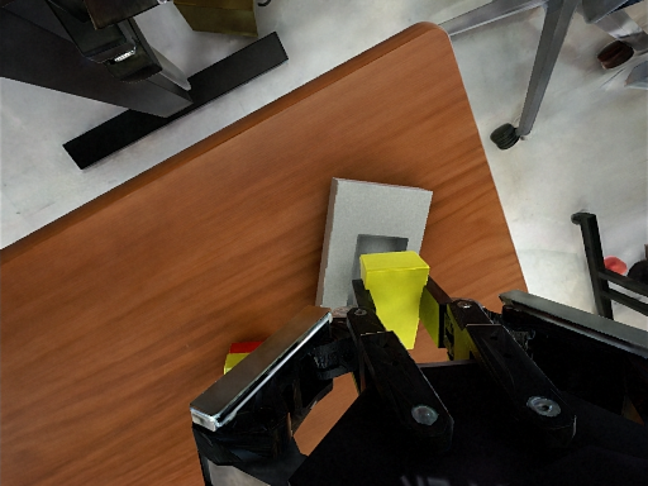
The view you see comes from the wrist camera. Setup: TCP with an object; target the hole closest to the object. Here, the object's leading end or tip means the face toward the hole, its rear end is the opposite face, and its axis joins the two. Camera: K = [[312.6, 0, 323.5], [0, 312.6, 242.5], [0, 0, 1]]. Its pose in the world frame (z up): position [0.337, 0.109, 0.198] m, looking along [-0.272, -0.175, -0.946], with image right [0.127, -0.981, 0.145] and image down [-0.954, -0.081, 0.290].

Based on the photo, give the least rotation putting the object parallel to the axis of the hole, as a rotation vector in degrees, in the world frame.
[9, -1, 0]

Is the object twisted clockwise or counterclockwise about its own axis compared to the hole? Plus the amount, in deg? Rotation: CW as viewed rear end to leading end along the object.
Counterclockwise, 11.5 deg

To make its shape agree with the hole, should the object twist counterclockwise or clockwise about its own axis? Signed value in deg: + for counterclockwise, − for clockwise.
-11.5

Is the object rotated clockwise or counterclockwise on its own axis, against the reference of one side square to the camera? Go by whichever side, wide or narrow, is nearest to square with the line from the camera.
Clockwise

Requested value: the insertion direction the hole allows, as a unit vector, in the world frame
[0.00, 0.00, -1.00]

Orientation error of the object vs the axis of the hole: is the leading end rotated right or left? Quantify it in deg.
Right, 8.4 deg

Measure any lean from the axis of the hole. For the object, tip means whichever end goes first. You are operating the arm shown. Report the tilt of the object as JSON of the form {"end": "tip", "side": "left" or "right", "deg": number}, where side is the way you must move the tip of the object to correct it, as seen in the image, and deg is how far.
{"end": "tip", "side": "left", "deg": 8.4}
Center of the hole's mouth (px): [375, 282]
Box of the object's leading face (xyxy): [359, 250, 414, 349]
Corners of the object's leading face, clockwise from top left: [359, 253], [414, 250], [414, 346], [364, 349]
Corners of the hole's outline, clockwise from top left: [358, 233], [408, 238], [390, 326], [343, 325]
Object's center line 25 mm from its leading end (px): [398, 324]
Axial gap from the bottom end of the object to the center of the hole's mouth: 25.6 mm
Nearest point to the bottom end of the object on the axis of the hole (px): [388, 301]
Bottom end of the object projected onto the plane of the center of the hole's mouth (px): [374, 283]
